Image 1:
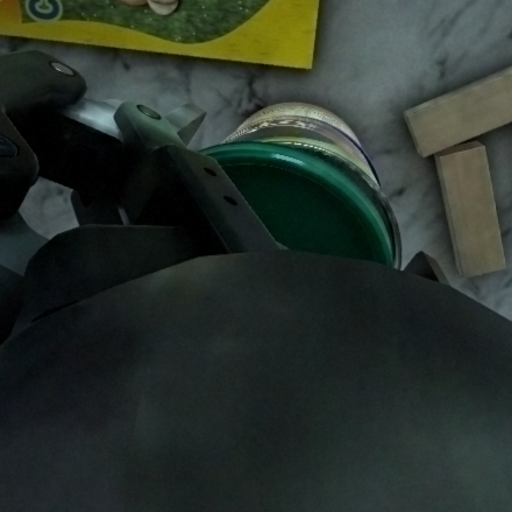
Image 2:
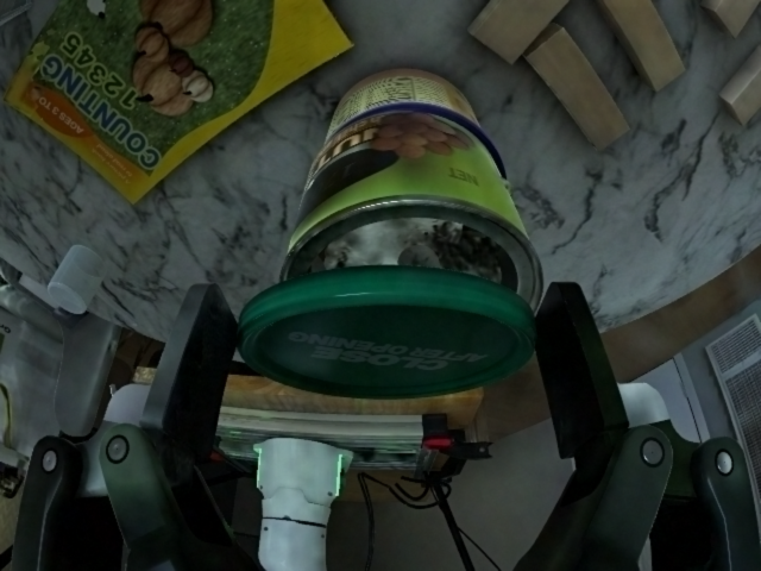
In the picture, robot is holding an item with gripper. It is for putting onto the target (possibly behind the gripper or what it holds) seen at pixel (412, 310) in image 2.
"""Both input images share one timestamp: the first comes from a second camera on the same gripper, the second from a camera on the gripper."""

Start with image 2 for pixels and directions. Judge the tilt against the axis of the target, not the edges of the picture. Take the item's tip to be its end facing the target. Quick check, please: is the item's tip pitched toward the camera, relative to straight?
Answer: Yes
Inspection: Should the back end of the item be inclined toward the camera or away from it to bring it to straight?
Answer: The back end should be inclined 11° toward the camera.
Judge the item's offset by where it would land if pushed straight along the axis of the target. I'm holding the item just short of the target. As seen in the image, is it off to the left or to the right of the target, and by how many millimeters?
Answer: To the left, 7.8 mm
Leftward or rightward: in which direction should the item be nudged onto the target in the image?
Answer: Rightward
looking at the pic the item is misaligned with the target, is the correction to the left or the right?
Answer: to the right
